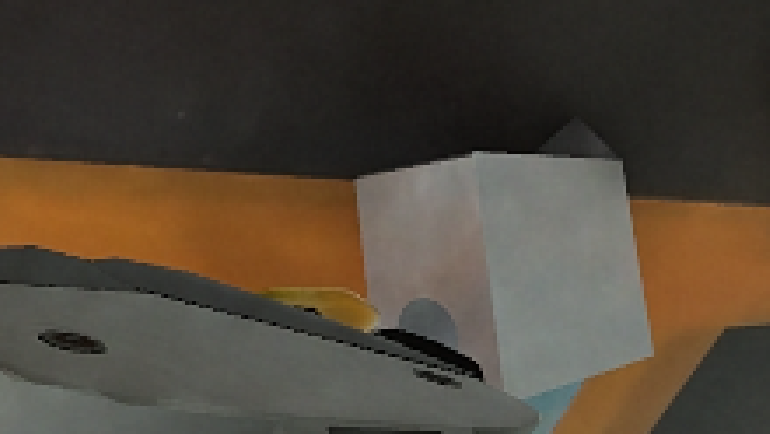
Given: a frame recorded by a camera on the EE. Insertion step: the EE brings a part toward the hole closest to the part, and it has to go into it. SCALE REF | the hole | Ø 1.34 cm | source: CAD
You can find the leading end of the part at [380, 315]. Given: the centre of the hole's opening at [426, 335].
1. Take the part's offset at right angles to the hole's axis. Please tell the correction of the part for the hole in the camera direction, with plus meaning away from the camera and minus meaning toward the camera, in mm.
-2.7 mm
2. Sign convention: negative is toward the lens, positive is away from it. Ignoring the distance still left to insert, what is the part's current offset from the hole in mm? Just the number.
2.7
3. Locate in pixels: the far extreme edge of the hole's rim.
[398, 340]
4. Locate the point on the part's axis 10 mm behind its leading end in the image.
[342, 315]
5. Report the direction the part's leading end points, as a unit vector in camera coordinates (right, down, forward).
[0.74, 0.15, 0.65]
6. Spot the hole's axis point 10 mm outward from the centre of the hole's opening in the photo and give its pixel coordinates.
[391, 342]
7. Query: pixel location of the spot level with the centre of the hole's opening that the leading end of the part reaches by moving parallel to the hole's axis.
[409, 311]
